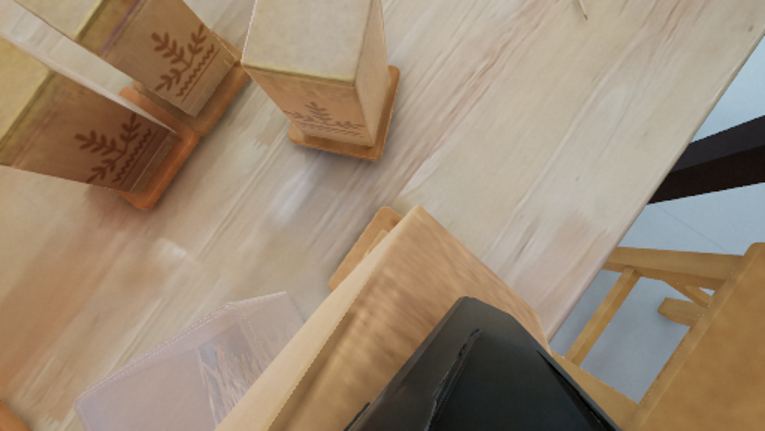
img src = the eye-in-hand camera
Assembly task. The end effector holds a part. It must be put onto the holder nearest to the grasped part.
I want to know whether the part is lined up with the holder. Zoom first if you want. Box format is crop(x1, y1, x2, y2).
crop(230, 50, 610, 430)
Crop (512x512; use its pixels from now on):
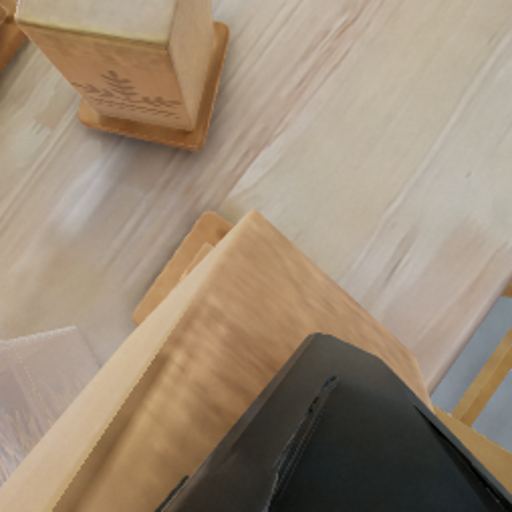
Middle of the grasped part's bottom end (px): (260, 348)
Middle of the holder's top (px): (218, 314)
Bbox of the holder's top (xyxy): [144, 239, 293, 391]
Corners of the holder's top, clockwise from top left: (205, 239), (293, 300), (230, 391), (144, 327)
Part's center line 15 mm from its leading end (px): (249, 389)
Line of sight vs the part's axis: 29 deg
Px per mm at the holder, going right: 3.4
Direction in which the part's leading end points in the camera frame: [0.23, -0.24, 0.94]
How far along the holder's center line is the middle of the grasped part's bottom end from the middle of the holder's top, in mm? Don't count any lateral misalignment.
Hard to tell when looking along the axis: probably 40 to 55 mm. A side view would help.
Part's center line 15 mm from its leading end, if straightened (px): (264, 362)
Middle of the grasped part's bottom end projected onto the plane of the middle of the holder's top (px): (253, 325)
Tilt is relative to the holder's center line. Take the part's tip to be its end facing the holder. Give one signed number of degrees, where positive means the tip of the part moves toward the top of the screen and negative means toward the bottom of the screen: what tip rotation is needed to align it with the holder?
-19
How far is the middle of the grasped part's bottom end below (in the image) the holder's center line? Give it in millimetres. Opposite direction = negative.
+3.1
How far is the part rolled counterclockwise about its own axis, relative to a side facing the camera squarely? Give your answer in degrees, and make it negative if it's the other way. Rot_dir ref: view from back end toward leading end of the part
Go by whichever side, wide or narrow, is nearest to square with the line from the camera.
-29
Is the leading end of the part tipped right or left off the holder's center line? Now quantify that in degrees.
Right, 10 deg
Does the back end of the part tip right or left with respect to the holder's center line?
Left
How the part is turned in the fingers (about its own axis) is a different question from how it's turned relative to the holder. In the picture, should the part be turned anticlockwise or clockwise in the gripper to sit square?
anticlockwise
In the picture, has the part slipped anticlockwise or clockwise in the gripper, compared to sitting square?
clockwise
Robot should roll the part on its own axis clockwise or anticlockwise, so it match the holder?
anticlockwise
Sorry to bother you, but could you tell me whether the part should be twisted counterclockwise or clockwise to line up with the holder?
Counterclockwise
